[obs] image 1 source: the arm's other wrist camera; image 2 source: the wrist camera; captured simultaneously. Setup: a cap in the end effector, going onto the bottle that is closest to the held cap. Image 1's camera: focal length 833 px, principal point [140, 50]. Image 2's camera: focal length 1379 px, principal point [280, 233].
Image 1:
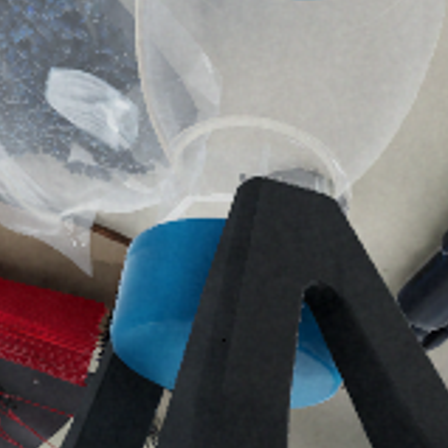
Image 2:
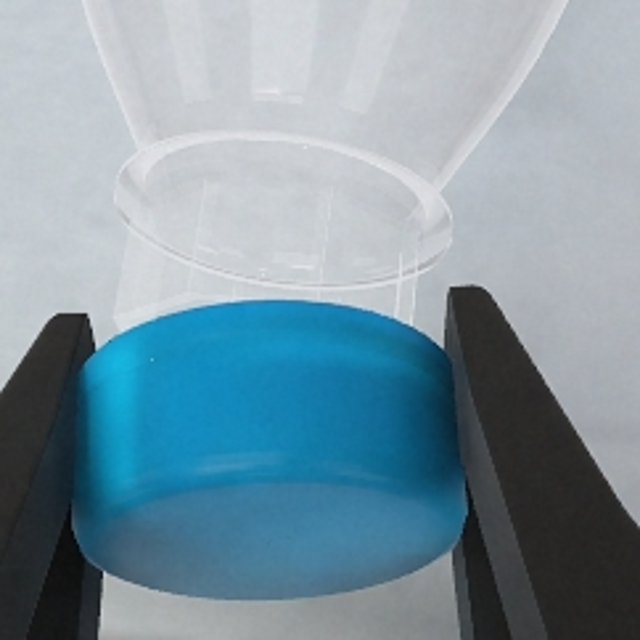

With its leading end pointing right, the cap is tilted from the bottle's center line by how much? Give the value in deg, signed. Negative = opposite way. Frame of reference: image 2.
-9

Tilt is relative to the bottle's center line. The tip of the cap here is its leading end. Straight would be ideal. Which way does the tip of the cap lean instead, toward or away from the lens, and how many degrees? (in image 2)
Away from the lens, 8°

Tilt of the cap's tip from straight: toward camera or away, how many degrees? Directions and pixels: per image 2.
Away, 8°
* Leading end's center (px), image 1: [236, 273]
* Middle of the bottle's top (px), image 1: [241, 253]
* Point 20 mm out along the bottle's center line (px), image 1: [220, 373]
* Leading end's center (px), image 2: [265, 387]
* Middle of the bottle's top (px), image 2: [263, 351]
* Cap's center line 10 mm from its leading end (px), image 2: [269, 497]
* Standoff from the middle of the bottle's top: 3 mm
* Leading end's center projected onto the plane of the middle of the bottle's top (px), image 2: [270, 352]
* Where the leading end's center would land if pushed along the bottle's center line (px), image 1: [239, 256]
